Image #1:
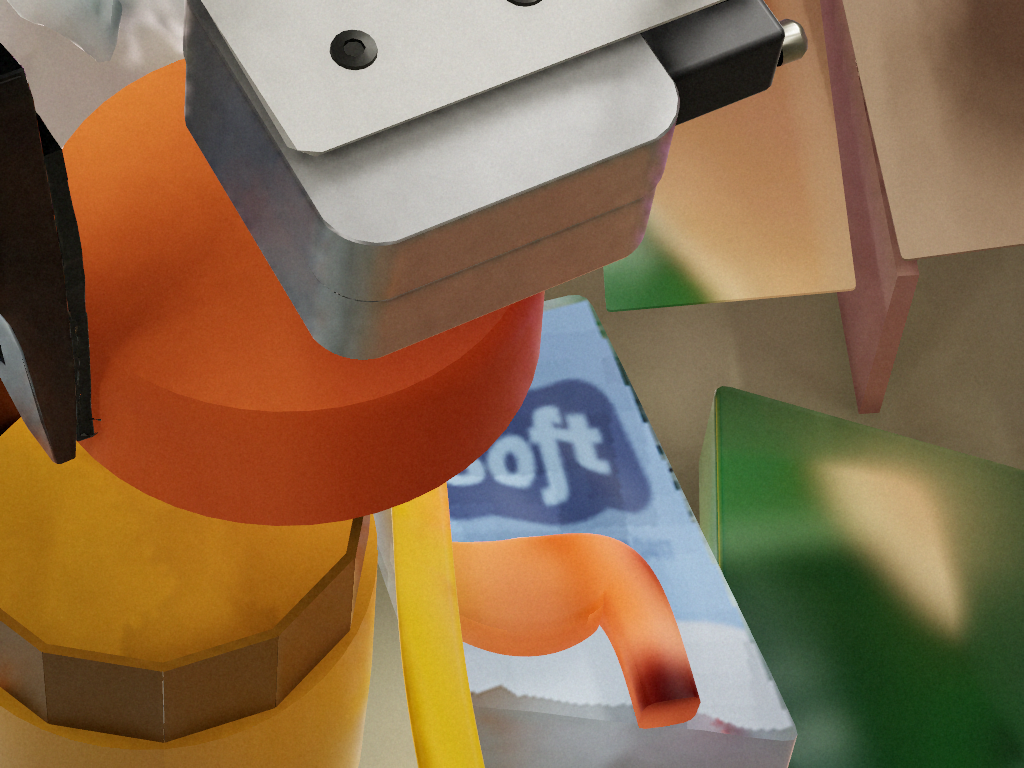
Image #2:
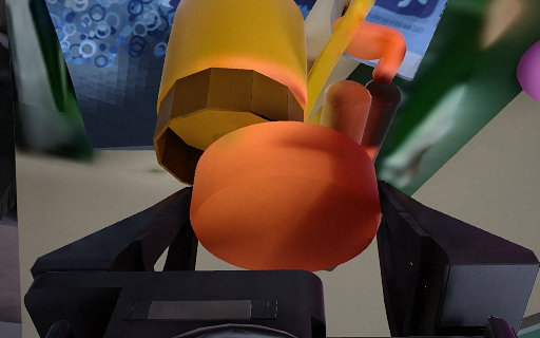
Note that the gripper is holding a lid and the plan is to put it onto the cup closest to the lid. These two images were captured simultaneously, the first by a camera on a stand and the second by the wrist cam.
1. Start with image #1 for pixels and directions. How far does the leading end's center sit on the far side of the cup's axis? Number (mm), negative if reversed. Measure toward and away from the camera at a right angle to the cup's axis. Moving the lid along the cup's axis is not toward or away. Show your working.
Image #1: leading end at [289, 327], cup at [148, 473]
Image #2: leading end at [284, 181], cup at [229, 157]
Let g be the gap along the axis, d the offset away from image #1's camera, and s the offset to the right in image #1
s ≈ 19.6 mm
In image #1 it looks 19.6 mm out along the axis: 0.53 g + 0.85 d - 0.03 s = 19.6
In image #2 it looks 7.7 mm out along the axis: 0.82 g - 0.55 d + 0.16 s = 7.7
Solving: g = 15.2 mm, d = 14.3 mm
Answer: 14.3
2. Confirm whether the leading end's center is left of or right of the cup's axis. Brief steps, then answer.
Leading end at [289, 327], cup at [148, 473]
Gap along the axis ≈ 15.2 mm
Pushed straight on, it lands at [287, 388]
Its miss has a component of 138.7 px right
Scale that way ≈ 7.08 px/mm
Offset = 138.7 / 7.08 = 19.6 mm
Answer: Right
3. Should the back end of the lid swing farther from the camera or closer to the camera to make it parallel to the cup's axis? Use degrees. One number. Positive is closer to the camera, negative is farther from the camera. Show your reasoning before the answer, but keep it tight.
Leading end at [289, 327]
10 mm back along its center line: [288, 281]
If it were straight, that would be at [290, 286]
The difference has a component of 5.2 px farther from the camera
At about 5.96 px/mm, that's 5.2 / 5.96 = 0.9 mm
Its back end leans asin(0.9 / 10) = 5° that way, so its leading end points closer to the camera
Answer: 5
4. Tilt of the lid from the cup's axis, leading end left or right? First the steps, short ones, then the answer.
Leading end at [289, 327]
10 mm back along its center line: [288, 281]
If it were straight, that would be at [290, 286]
The difference has a component of 2.2 px left
At about 7.31 px/mm, that's 2.2 / 7.31 = 0.3 mm
Its back end leans asin(0.3 / 10) = 2° that way, so its leading end points right
Answer: Right
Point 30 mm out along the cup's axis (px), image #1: [144, 353]
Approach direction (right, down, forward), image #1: [-0.07, 0.55, 0.83]
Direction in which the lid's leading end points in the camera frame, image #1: [-0.04, 0.62, 0.78]
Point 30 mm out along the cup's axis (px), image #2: [223, 220]
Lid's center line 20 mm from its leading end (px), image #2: [284, 224]
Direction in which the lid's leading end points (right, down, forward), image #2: [0.02, -0.78, 0.63]
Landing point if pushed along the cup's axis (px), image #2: [285, 150]
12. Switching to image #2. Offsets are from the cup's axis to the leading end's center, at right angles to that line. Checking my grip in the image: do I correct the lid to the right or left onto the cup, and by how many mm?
Left, 23.3 mm
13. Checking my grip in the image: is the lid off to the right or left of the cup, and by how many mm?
Right, 23.3 mm
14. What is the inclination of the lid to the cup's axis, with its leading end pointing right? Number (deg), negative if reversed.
0
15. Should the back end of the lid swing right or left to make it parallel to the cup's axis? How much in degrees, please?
0°
